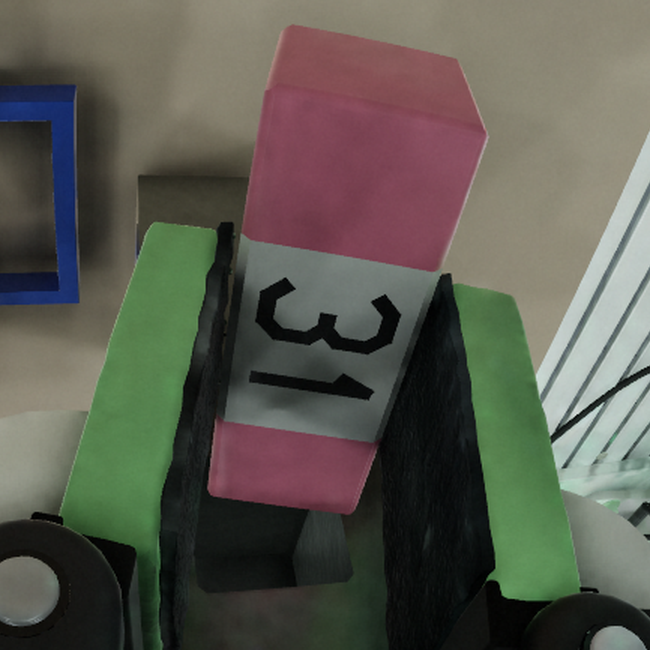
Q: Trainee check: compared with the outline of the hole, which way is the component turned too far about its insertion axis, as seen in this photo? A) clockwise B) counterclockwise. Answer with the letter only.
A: A
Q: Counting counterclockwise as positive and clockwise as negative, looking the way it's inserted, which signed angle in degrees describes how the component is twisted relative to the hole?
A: -13°
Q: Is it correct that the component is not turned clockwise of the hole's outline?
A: No
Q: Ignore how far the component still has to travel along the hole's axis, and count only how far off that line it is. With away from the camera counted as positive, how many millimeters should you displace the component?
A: -8.7 mm
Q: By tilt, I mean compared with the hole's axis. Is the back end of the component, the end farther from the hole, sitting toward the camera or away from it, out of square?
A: Away from it
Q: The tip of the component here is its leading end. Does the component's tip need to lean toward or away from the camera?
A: It needs to lean away from the camera.
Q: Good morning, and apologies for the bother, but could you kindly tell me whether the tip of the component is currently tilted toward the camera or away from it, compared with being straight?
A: Toward
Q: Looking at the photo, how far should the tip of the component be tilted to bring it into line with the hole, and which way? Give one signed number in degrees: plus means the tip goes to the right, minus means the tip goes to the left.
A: -2°
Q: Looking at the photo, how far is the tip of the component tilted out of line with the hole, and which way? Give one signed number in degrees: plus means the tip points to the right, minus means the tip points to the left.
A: 2°
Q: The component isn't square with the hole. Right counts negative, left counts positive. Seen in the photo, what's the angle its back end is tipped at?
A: 2°
